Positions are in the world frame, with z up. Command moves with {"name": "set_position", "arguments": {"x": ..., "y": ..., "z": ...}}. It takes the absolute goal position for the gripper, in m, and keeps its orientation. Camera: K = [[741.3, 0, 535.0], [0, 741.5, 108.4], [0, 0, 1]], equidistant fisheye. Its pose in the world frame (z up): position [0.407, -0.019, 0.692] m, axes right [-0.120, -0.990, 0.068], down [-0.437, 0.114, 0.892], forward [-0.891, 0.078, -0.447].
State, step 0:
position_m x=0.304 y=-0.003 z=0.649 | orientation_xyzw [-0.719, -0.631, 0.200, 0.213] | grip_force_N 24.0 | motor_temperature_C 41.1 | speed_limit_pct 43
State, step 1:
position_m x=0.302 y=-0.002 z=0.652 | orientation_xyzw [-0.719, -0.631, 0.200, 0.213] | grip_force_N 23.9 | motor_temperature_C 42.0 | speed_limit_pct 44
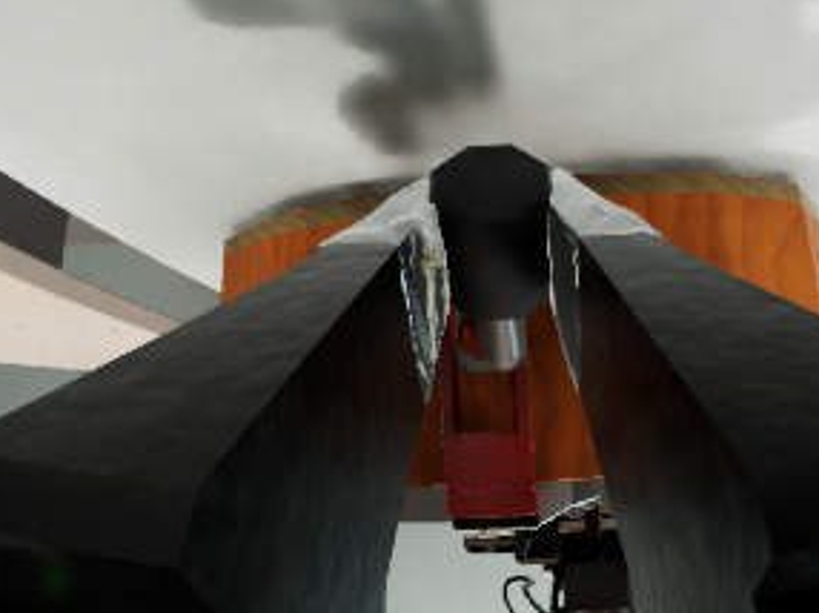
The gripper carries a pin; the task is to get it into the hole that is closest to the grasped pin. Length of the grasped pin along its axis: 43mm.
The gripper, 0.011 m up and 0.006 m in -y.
{"name": "set_position", "arguments": {"x": 0.302, "y": -0.008, "z": 0.663}}
